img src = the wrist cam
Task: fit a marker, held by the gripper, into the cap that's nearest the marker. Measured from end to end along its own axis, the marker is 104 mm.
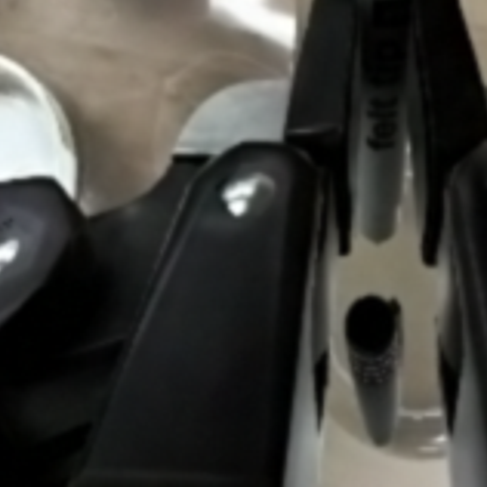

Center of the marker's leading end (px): (377, 242)
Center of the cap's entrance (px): (370, 322)
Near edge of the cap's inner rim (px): (372, 351)
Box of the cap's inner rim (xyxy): [347, 296, 393, 351]
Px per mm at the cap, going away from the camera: 5.0
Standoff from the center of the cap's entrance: 26.6 mm
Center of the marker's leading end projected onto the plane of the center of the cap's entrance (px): (383, 313)
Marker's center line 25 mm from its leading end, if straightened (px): (369, 161)
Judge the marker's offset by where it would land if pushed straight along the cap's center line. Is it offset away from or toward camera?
Away
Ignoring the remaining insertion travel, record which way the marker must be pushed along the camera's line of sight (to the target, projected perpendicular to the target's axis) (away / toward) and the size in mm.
Toward, 1.5 mm
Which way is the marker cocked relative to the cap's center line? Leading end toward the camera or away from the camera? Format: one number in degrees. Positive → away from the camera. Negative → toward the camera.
0
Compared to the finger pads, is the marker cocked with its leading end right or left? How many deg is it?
0°
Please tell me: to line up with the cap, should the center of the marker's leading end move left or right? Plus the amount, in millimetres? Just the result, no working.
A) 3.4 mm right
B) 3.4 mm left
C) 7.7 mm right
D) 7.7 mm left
B
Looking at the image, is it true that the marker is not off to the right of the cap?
No
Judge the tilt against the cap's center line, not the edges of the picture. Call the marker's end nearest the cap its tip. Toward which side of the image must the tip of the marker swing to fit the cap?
Right
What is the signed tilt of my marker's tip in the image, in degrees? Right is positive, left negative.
-4°
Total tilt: 4°
